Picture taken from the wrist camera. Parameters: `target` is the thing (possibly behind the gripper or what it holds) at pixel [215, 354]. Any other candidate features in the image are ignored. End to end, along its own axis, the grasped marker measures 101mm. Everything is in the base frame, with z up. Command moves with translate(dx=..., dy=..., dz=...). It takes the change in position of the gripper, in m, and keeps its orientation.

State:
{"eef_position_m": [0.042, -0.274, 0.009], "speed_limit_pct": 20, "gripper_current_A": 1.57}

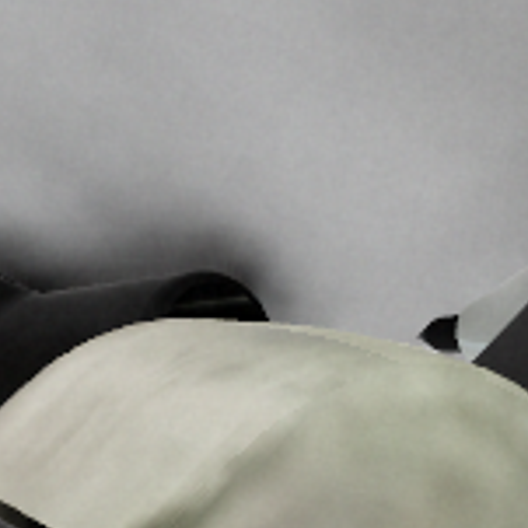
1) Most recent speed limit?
20%
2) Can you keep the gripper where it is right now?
translate(dx=0.000, dy=0.000, dz=0.000)
